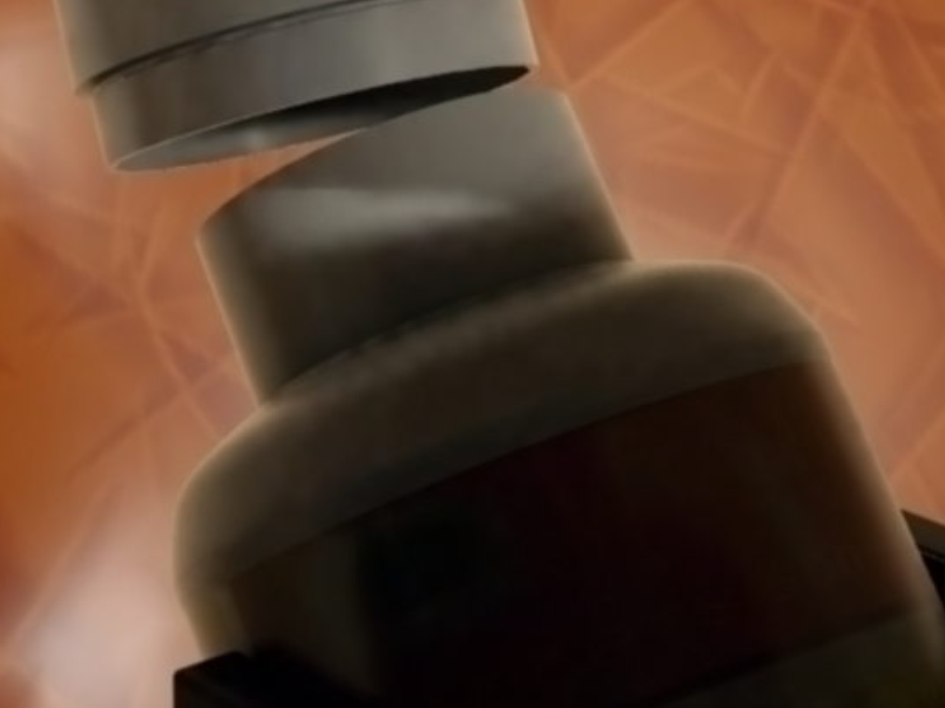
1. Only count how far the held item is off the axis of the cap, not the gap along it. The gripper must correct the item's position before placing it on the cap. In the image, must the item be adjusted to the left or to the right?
To the left
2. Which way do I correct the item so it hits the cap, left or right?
left
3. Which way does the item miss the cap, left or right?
right
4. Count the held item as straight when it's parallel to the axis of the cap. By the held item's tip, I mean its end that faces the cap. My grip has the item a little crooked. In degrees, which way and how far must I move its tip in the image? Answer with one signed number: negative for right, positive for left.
-8°
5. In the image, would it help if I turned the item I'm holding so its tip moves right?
Yes
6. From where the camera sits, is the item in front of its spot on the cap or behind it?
in front
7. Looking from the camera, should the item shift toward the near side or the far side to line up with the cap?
Far side
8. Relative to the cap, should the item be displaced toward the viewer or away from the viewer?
Away from the viewer
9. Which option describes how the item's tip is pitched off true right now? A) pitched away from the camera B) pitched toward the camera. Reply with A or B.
A
